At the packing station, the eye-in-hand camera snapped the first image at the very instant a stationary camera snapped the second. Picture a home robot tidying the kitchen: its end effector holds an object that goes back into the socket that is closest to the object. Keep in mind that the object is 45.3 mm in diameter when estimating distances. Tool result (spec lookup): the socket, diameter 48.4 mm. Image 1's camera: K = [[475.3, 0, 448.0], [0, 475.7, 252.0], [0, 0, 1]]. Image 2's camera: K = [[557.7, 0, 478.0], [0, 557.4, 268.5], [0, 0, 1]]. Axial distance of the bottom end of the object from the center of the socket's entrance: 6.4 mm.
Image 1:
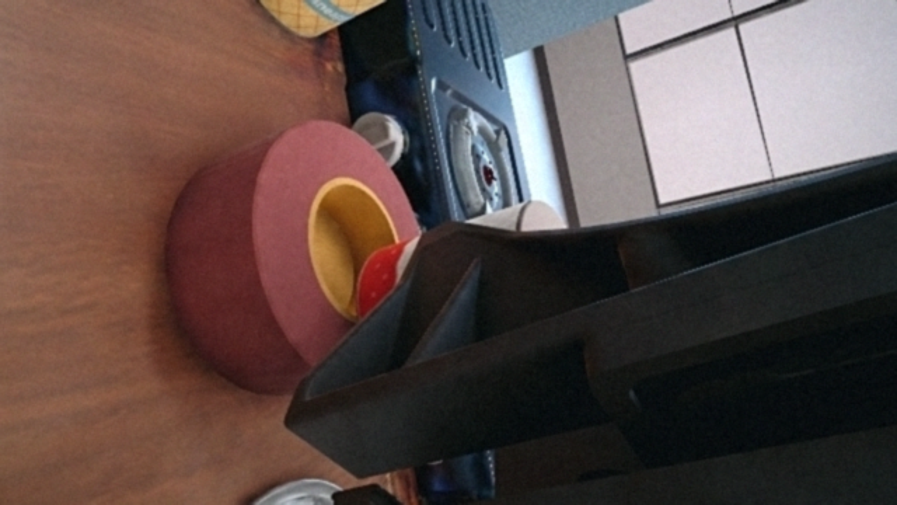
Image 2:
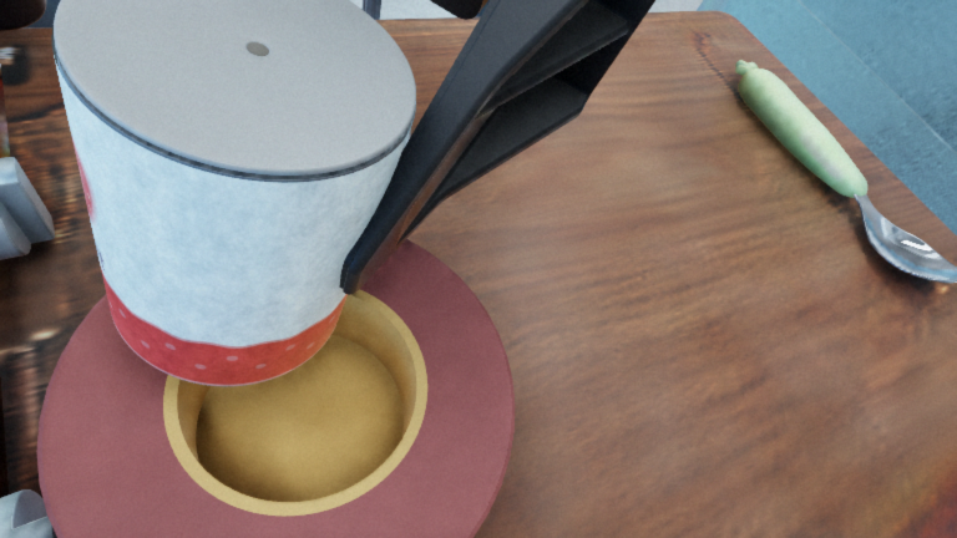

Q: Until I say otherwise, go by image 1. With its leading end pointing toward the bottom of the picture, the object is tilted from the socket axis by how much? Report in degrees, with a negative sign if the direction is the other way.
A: 3
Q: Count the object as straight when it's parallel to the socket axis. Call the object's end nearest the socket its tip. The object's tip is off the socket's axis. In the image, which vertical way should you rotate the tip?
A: Up
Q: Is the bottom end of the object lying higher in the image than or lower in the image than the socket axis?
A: lower
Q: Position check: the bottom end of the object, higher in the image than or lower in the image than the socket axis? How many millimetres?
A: lower, 23.0 mm
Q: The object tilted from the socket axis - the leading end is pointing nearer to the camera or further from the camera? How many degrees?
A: further, 8 deg
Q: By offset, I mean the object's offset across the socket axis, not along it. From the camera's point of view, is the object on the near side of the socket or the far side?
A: The far side.
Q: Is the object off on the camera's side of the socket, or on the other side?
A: the other side
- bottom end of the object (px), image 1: x=400, y=308
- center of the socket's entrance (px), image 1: x=361, y=250
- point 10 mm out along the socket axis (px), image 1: x=384, y=244
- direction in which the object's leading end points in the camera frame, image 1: [-0.81, 0.23, 0.54]
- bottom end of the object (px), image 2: x=234, y=290
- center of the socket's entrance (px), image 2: x=304, y=382
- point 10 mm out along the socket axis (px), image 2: x=303, y=362
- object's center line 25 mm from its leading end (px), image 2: x=241, y=217
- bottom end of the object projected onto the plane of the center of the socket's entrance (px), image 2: x=237, y=305
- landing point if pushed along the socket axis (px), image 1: x=385, y=310
